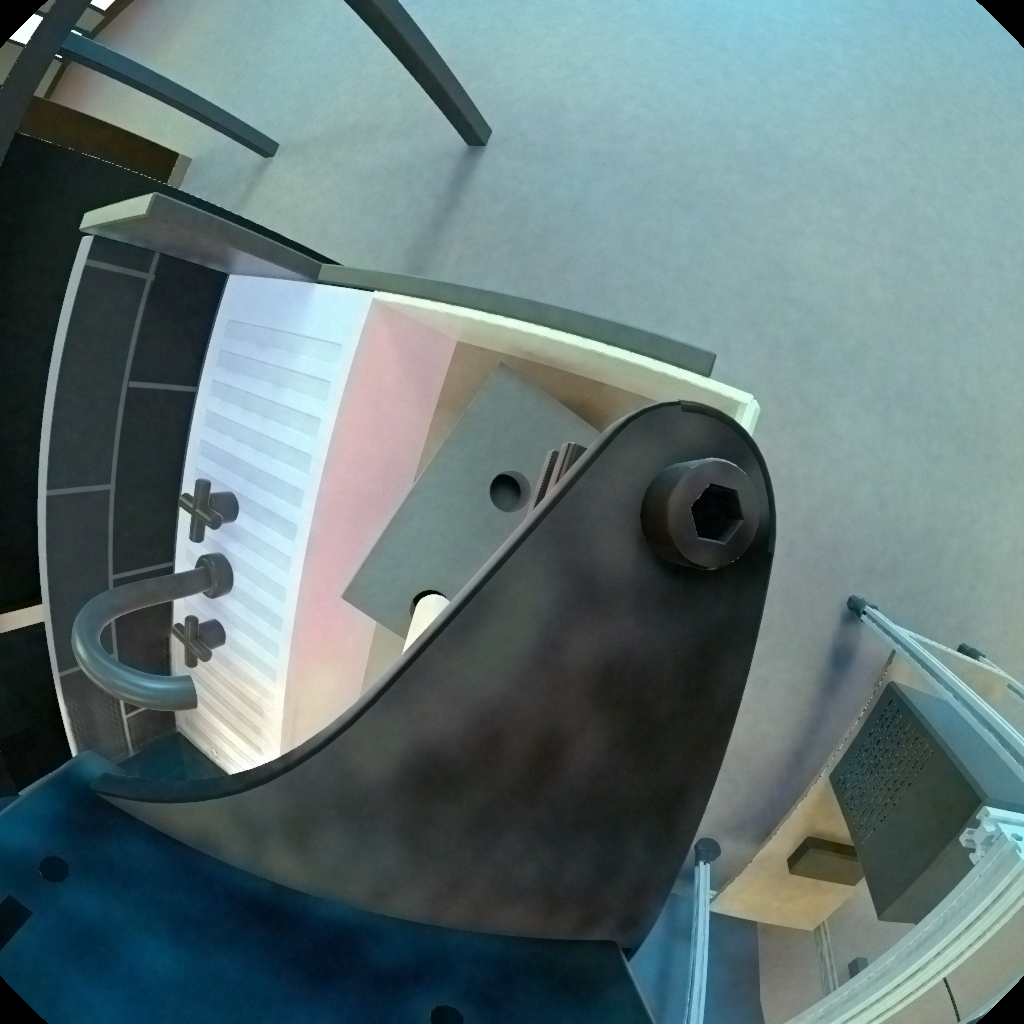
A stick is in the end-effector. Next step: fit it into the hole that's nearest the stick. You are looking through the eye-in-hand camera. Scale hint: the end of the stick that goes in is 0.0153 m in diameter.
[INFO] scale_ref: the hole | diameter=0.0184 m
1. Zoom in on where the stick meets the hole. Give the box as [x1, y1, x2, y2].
[390, 540, 500, 650]
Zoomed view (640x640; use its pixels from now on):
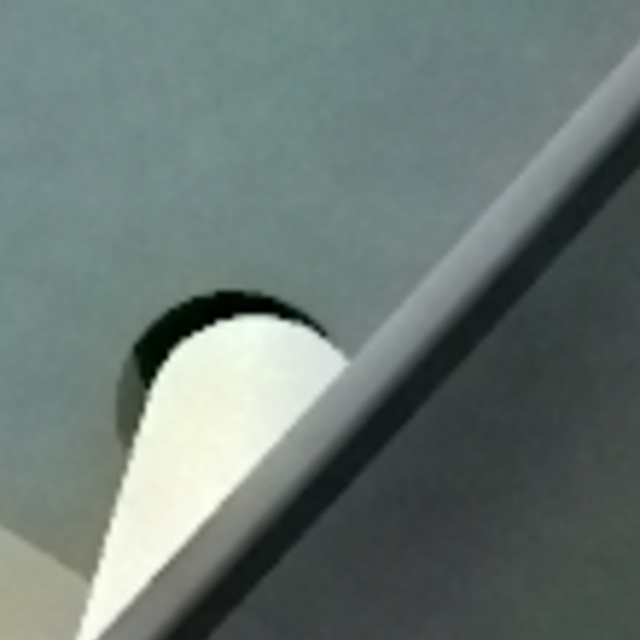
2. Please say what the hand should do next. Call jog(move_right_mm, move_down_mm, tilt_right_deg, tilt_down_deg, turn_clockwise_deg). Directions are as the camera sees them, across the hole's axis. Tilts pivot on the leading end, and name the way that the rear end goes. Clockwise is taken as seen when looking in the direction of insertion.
jog(-2.0, 4.3, 1, 1, 0)
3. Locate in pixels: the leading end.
(257, 424)
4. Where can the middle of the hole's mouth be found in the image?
(235, 409)
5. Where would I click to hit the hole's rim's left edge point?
(113, 410)
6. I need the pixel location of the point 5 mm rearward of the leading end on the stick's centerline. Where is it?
(256, 440)
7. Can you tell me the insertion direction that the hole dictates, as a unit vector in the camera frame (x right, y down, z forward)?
[-0.15, -0.02, 0.99]
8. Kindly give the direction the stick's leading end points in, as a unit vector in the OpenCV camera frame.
[-0.14, -0.01, 0.99]
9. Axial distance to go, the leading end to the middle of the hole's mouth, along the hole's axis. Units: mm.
Hard to tell from nearly end-on: probably 7 to 29 mm. A side view would settle it.
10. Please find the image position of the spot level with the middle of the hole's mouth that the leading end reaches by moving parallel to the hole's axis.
(260, 353)
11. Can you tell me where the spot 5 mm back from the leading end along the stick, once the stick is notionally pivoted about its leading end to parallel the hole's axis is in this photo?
(256, 441)
